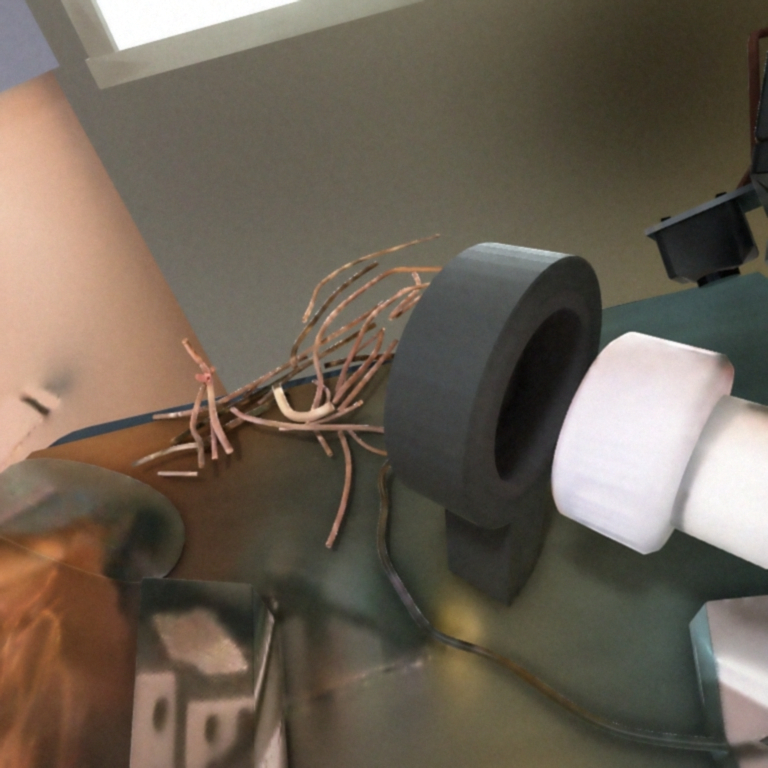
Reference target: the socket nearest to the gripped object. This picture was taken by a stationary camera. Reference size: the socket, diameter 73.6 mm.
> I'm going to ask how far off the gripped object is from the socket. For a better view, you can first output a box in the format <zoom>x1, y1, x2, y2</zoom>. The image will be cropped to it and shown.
<zoom>298, 190, 768, 660</zoom>
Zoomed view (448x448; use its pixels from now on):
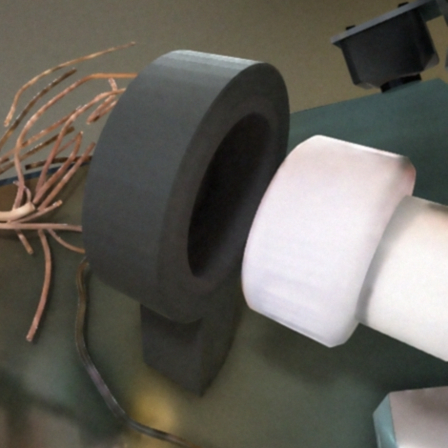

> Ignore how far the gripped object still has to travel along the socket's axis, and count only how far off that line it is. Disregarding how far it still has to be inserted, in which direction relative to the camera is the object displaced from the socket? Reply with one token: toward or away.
away

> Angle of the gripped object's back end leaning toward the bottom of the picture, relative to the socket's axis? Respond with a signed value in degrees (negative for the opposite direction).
1.1

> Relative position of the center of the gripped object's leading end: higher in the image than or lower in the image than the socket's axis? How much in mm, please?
3 mm lower

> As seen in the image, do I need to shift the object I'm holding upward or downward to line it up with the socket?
upward

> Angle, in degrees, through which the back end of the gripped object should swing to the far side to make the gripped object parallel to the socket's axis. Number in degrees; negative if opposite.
0.8
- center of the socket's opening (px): (233, 199)
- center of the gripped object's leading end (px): (282, 222)
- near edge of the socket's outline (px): (199, 186)
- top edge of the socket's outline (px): (263, 115)
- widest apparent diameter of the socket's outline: 178 px
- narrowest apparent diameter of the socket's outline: 64 px
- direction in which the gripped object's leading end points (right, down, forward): [-0.73, -0.31, 0.60]
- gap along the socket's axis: 21 mm
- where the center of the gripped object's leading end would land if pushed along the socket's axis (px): (233, 205)
